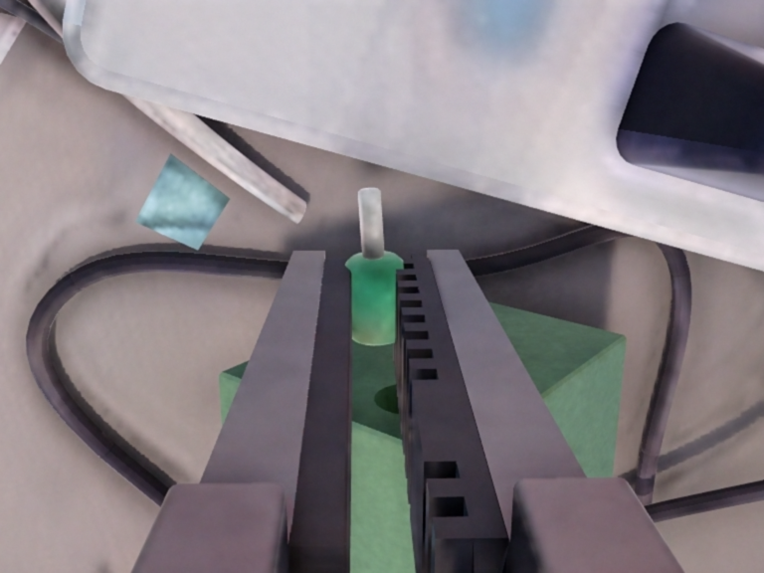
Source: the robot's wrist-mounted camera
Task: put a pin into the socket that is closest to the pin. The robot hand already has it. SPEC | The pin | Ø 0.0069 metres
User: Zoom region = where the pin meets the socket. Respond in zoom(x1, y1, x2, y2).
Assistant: zoom(80, 20, 520, 460)
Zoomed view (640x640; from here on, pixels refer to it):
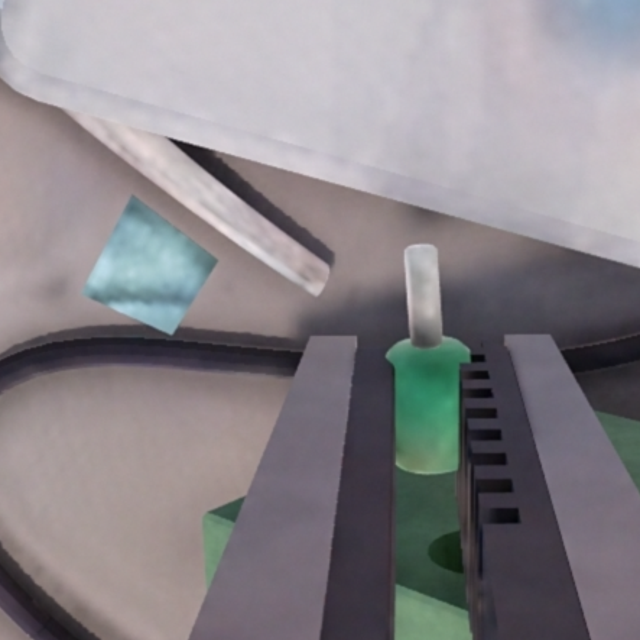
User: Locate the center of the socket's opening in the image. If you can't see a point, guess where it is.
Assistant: (479, 551)
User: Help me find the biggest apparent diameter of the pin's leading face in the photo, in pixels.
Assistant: 91 px
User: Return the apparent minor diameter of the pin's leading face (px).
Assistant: 34 px
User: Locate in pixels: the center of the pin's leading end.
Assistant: (434, 459)
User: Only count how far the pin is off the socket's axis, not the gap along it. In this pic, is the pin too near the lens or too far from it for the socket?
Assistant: Too near
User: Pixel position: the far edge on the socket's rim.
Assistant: (479, 528)
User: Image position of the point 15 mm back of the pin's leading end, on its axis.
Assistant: (421, 268)
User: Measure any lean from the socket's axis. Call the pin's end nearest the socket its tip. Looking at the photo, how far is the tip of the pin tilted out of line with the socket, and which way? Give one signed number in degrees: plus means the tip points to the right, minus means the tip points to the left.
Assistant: 4°
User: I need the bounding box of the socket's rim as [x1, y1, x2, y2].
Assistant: [427, 529, 531, 575]
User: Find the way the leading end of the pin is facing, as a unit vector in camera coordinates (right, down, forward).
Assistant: [0.06, 0.95, 0.32]
